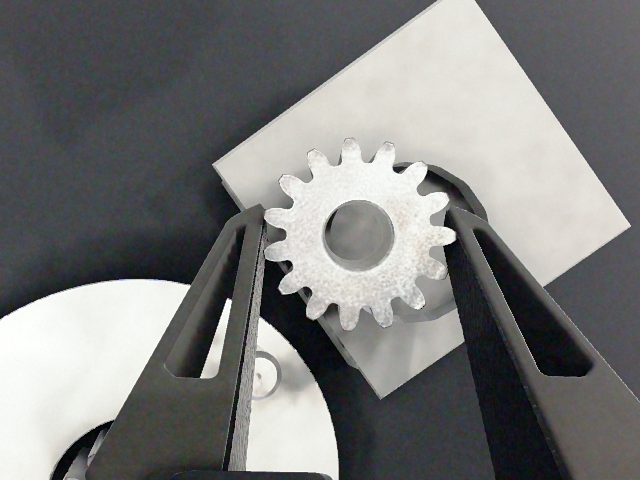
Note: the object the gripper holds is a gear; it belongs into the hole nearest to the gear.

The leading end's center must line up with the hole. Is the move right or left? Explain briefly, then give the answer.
Leading end at (352, 232), hole at (410, 243)
Gap along the axis ≈ 7.6 mm
Pushed straight in, it lands at (350, 231)
Its miss has a component of 59.6 px left
Scale that way ≈ 3.55 px/mm
Offset = 59.6 / 3.55 = 16.8 mm
=> right

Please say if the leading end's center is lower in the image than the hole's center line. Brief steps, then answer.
Leading end at (352, 232), hole at (410, 243)
Gap along the axis ≈ 7.6 mm
Pushed straight in, it lands at (350, 231)
Its miss has a component of 11.6 px up in the image
Scale that way ≈ 3.54 px/mm
Offset = 11.6 / 3.54 = 3.3 mm
=> no

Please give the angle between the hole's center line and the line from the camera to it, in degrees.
10

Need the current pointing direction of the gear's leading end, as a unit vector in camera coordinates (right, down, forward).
[0.01, -0.04, 1.00]

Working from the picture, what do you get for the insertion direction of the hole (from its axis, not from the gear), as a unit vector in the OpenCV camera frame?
[0.02, -0.05, 1.00]

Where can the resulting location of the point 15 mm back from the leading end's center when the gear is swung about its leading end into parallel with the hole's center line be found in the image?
(355, 234)
